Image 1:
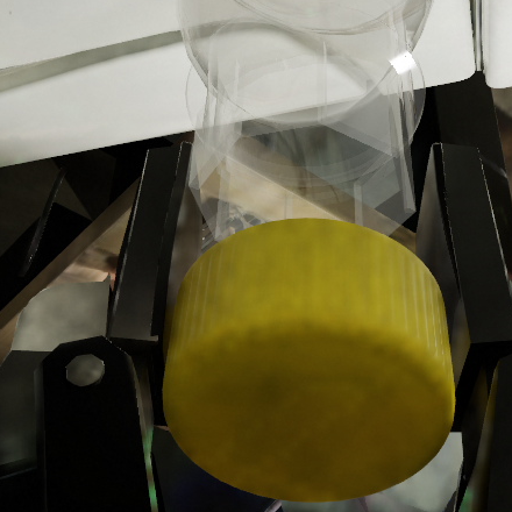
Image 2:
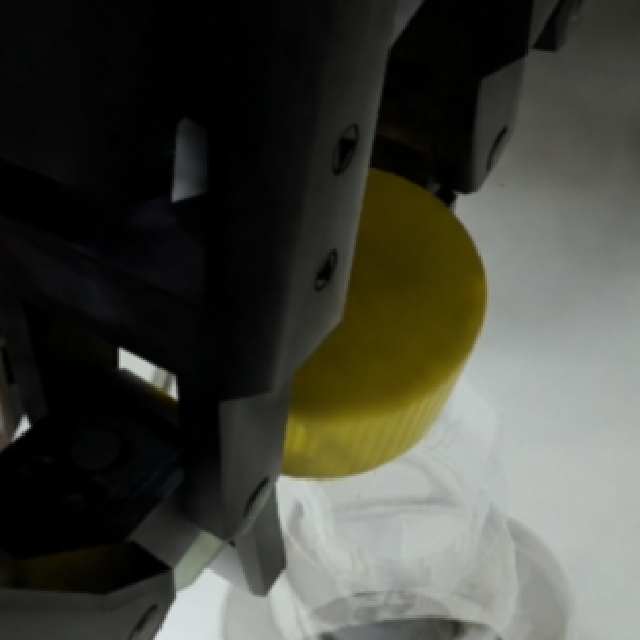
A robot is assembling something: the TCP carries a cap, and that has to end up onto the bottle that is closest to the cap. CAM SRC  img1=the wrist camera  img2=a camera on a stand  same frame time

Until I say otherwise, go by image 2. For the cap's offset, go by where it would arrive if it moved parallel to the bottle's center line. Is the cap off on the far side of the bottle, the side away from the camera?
Yes

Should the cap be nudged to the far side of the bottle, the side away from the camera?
No

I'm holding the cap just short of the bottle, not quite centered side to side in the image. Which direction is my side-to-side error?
Leftward.

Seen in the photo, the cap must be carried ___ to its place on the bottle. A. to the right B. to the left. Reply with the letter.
A

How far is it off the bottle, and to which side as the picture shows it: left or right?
10 mm to the left

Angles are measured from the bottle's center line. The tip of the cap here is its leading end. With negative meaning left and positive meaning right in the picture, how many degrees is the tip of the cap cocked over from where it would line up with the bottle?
-9°

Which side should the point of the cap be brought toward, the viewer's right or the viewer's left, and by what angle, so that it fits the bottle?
The viewer's right, 9°

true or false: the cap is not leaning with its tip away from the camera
false
